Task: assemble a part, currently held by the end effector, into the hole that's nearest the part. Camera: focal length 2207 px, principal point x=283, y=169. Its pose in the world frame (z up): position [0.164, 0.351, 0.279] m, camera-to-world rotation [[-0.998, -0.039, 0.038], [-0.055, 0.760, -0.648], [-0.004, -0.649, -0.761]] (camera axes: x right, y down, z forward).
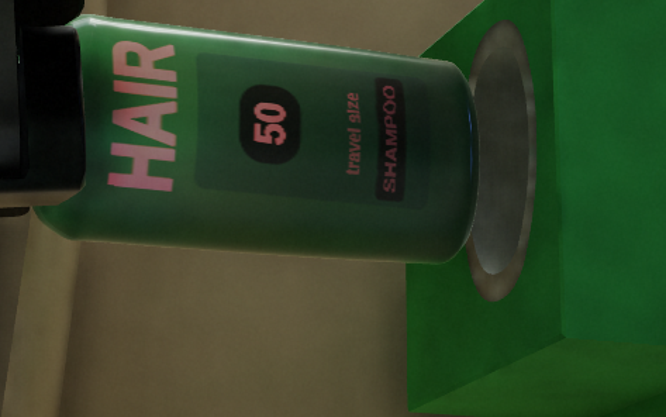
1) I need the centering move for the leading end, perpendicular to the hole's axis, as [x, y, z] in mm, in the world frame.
[-1.7, 1.8, 4.3]

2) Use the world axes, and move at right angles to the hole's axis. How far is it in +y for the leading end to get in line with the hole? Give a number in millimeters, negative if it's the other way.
1.8

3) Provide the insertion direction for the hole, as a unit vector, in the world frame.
[-0.94, -0.18, -0.30]

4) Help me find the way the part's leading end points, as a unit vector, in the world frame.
[-0.93, -0.19, -0.31]

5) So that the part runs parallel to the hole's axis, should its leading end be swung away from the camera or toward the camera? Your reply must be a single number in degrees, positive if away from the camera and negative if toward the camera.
-1

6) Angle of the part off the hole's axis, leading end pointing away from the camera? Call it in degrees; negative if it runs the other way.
1

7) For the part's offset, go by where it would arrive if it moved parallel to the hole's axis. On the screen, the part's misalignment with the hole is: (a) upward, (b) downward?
(b) downward

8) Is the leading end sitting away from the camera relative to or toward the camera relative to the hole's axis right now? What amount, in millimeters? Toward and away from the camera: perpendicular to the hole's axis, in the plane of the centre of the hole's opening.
away, 4.7 mm

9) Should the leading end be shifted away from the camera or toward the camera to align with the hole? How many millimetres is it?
toward, 4.7 mm
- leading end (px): x=456, y=163
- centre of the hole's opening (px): x=496, y=159
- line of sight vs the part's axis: 66°
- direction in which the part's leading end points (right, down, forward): [0.94, 0.09, 0.33]
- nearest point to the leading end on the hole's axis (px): x=466, y=156
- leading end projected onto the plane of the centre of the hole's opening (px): x=486, y=166
